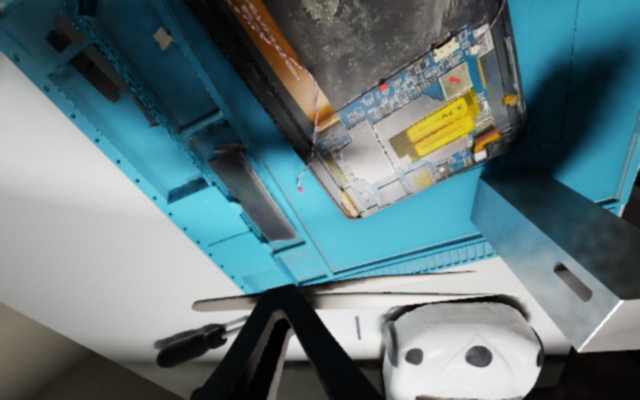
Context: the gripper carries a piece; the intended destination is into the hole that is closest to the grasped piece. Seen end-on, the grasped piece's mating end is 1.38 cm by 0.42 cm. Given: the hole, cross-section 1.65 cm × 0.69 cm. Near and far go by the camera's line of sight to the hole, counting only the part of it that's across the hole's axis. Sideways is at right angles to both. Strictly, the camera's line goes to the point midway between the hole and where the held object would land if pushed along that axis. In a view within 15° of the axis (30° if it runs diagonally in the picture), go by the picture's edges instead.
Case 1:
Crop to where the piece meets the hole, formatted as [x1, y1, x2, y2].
[350, 110, 640, 400]
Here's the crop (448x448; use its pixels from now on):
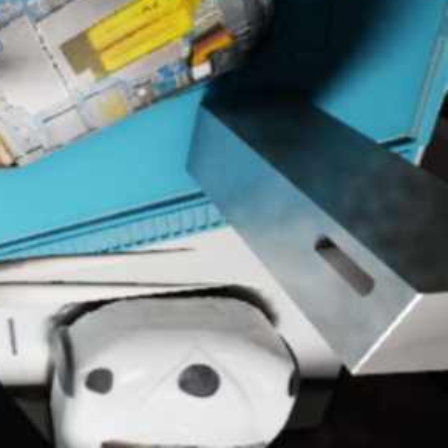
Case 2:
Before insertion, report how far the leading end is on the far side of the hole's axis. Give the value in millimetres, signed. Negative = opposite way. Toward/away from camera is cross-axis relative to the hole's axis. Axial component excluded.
0.2
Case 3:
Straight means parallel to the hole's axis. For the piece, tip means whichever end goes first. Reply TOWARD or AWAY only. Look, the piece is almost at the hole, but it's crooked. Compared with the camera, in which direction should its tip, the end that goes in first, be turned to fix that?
TOWARD
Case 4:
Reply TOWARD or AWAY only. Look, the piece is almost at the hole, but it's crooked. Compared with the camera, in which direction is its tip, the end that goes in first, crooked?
AWAY
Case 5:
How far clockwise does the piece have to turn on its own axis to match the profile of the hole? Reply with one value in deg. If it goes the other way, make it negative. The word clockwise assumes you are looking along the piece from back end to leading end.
9.0
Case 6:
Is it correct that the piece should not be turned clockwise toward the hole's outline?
No
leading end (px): (211, 265)
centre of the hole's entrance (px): (342, 263)
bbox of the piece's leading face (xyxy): [197, 247, 228, 285]
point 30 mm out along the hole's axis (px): (220, 274)
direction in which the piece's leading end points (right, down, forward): [0.99, -0.13, -0.09]
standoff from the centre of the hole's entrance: 31.3 mm
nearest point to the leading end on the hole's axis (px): (215, 274)
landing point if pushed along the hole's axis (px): (337, 254)
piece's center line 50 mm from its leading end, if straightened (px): (30, 281)
